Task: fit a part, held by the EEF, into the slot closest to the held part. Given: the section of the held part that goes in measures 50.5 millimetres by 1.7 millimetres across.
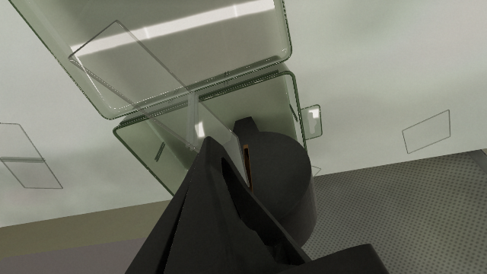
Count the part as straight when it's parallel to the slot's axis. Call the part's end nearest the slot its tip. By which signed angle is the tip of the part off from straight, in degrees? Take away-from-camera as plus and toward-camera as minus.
+5°

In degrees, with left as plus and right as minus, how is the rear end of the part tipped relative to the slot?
+17°

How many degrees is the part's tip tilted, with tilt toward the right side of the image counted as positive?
17°

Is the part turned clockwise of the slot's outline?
No.
